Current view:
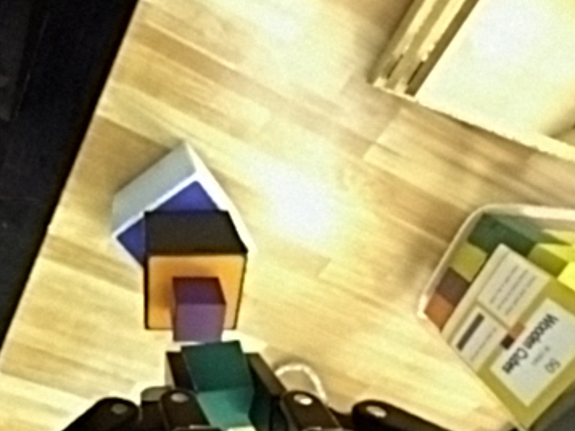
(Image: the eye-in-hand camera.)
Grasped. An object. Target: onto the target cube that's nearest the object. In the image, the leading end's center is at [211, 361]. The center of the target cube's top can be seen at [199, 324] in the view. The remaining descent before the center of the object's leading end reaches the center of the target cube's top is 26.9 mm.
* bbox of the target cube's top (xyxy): [172, 304, 228, 344]
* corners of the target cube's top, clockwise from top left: [175, 304], [228, 304], [222, 344], [172, 343]
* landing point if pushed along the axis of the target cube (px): [202, 321]
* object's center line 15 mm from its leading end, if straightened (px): [217, 388]

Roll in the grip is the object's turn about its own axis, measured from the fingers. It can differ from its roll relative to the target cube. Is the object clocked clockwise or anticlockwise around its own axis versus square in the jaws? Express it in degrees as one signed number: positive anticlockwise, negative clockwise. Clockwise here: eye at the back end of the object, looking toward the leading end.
+10

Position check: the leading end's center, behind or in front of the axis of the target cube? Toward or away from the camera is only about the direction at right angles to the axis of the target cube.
in front

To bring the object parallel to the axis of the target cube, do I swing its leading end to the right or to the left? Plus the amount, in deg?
left, 1°

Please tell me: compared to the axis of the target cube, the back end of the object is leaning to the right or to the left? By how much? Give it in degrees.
left, 1°

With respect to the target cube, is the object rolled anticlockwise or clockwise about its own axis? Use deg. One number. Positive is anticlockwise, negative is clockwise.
+10

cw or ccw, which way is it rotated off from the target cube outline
ccw
